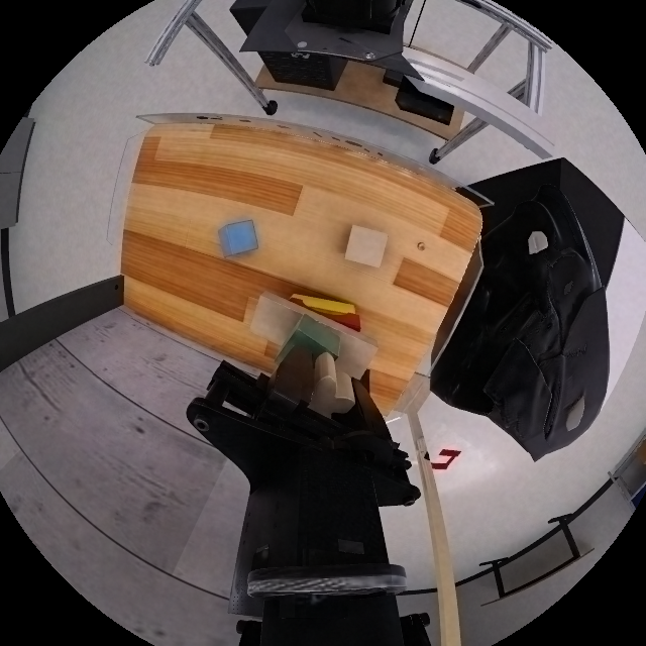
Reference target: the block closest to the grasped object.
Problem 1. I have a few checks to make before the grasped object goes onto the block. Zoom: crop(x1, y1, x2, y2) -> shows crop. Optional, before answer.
crop(250, 270, 410, 430)
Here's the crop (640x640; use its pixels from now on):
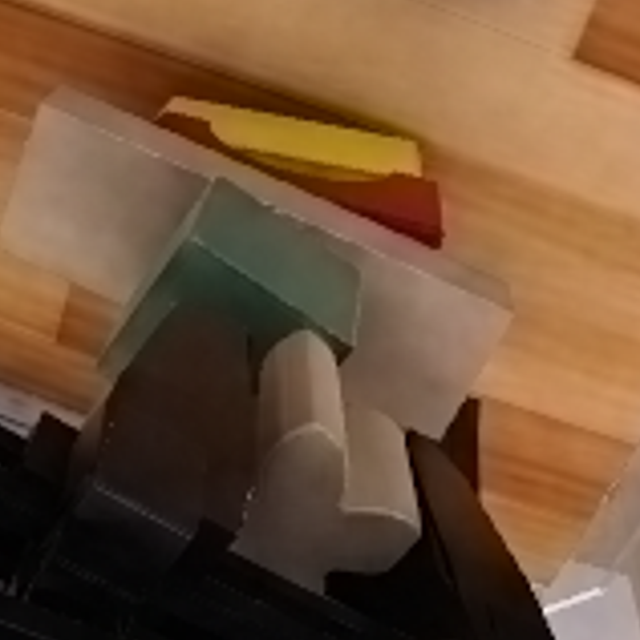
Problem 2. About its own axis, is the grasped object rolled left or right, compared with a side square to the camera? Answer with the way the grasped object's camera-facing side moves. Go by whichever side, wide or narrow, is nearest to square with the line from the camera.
left
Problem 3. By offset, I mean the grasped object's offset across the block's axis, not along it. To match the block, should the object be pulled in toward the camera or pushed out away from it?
Pulled in
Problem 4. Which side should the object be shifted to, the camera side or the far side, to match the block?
The camera side, 1.7 mm.
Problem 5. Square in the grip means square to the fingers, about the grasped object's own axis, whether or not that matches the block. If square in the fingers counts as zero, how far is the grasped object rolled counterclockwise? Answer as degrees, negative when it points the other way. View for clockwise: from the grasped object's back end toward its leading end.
-19
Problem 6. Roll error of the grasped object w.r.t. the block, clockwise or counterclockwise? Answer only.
clockwise
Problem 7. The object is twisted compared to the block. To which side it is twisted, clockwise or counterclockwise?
Clockwise
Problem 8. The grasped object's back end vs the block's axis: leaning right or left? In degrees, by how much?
right, 7°
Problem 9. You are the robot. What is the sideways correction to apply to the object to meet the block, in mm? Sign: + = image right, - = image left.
-12.0 mm
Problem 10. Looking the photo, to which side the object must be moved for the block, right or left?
Left
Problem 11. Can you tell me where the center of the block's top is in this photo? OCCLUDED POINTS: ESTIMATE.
(219,365)
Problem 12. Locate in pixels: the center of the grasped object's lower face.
(289,427)
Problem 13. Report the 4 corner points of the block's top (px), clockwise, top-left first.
(189,237), (357,350), (246,477), (90,377)
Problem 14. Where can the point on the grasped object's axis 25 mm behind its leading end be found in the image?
(293,538)
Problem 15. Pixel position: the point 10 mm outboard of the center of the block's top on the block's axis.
(207,400)
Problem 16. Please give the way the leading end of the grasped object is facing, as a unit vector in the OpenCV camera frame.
[-0.02, -0.34, 0.94]
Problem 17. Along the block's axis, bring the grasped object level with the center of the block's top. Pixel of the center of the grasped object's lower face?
(295,396)
